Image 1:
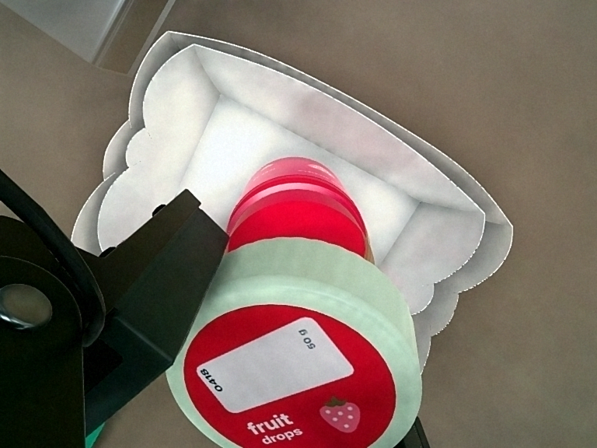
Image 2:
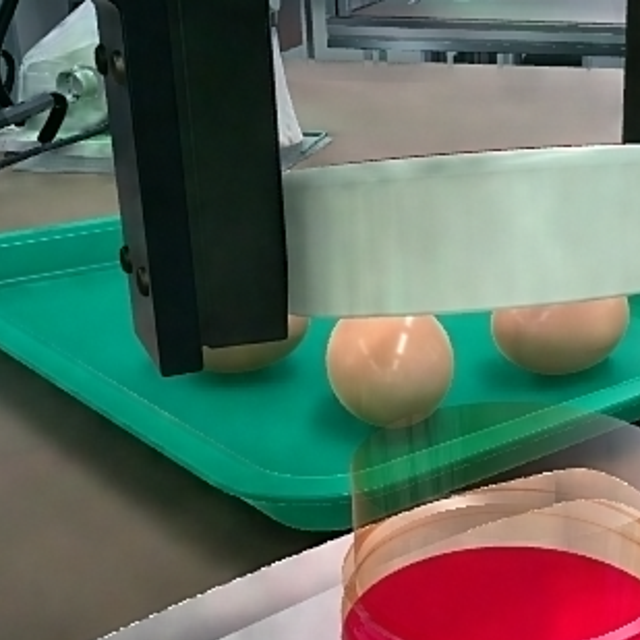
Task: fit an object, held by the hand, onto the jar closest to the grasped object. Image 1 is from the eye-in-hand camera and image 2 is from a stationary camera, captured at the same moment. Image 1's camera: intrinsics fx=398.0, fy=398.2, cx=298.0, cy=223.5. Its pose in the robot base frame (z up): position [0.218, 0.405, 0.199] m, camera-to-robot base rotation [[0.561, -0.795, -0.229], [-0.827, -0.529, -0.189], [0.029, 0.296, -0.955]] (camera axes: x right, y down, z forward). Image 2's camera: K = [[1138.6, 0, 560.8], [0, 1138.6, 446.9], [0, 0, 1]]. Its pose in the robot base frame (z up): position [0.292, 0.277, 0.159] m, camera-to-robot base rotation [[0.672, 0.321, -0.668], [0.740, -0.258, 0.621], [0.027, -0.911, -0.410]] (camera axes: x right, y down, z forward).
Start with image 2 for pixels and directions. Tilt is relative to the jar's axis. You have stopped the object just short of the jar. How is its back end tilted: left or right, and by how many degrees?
Left, 5°
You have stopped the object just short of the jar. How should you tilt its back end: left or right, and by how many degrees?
Right, 5°
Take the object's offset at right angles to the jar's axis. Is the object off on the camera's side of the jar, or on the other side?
the other side
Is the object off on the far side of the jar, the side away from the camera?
Yes
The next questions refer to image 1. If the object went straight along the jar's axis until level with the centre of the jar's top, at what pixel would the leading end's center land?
(296, 290)
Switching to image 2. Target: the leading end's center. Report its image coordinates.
(487, 293)
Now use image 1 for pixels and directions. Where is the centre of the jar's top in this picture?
(297, 276)
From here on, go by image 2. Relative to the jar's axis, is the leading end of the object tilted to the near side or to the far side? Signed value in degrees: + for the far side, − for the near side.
-12
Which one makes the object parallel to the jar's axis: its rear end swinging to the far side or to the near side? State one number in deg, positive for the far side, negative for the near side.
-12
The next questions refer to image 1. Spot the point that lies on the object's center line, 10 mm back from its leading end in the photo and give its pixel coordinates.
(292, 365)
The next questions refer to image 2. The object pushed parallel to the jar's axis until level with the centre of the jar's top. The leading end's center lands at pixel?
(487, 456)
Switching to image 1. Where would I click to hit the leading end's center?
(298, 335)
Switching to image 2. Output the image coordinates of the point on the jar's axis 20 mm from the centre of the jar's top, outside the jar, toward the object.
(517, 329)
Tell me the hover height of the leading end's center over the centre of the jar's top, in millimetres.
25 mm
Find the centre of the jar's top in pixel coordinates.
(515, 460)
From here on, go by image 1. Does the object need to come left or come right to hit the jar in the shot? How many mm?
Right, 1 mm
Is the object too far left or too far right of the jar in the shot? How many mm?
Left, 1 mm
